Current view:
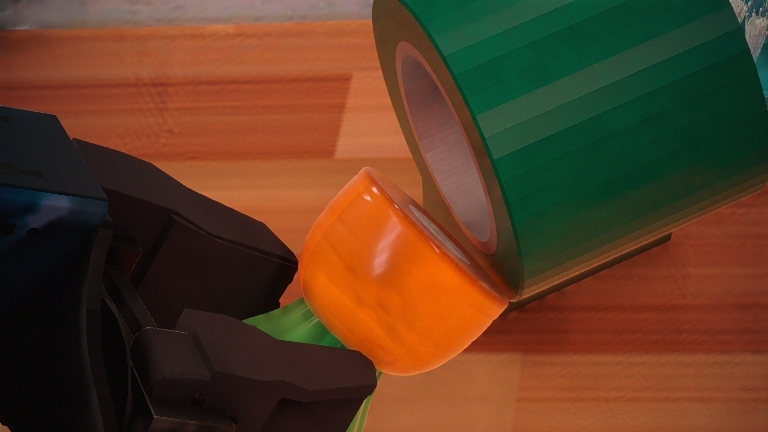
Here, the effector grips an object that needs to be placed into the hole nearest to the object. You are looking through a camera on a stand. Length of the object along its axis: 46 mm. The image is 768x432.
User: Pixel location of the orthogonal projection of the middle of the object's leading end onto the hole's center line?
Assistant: (403,164)
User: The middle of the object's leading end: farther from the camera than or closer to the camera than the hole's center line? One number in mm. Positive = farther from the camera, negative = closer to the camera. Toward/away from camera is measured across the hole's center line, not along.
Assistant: -4.0
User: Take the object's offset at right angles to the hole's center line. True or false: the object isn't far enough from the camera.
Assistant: True
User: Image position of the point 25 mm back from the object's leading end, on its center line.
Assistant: (344,328)
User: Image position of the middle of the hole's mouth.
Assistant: (444,147)
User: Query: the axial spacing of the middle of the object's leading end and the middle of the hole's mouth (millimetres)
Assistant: 8.4 mm
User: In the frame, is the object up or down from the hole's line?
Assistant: It's down from the line in the frame.
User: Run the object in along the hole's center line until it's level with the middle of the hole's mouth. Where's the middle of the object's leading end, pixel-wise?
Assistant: (478,214)
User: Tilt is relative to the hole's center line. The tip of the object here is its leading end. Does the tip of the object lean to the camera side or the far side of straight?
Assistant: It leans to the camera side, by 16°.
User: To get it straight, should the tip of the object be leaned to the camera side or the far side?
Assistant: Lean it 16° to the far side.
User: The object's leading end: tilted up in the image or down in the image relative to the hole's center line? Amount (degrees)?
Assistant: up, 22°
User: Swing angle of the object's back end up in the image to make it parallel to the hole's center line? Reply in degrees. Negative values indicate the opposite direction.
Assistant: +22
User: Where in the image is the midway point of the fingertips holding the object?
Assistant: (307,363)
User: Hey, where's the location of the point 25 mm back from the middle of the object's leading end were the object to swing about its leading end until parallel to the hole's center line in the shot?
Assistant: (315,286)
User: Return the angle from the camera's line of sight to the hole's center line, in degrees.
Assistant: 78°
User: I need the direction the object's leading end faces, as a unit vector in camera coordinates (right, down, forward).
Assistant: [0.69, -0.72, -0.10]
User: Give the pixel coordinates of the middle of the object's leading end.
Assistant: (437,232)
